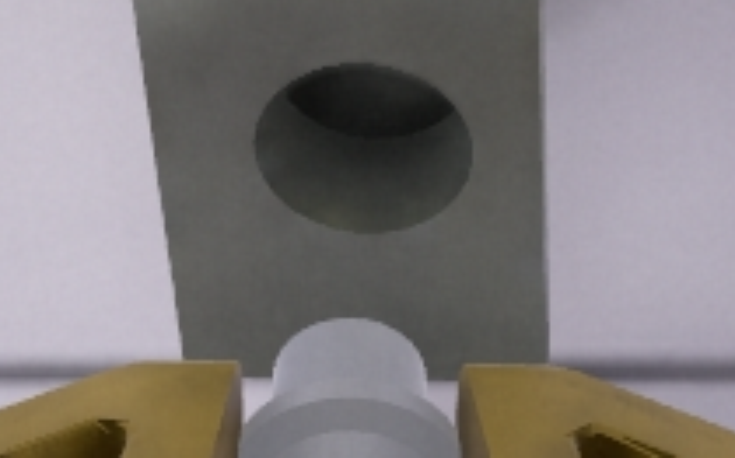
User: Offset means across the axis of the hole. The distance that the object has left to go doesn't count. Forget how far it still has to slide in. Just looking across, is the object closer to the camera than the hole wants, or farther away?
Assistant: farther away

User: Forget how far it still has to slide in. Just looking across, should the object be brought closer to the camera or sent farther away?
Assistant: closer

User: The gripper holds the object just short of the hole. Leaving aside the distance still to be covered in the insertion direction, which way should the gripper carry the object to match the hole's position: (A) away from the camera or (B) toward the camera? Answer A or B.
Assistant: B

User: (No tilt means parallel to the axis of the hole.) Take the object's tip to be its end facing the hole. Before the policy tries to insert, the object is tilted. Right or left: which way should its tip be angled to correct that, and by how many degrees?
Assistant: Right, 4 degrees

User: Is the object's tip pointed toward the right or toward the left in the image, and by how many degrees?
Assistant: Toward the left, 4°

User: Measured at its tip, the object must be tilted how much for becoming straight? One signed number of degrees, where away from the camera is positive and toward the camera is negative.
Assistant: -4°

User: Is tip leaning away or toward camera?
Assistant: away
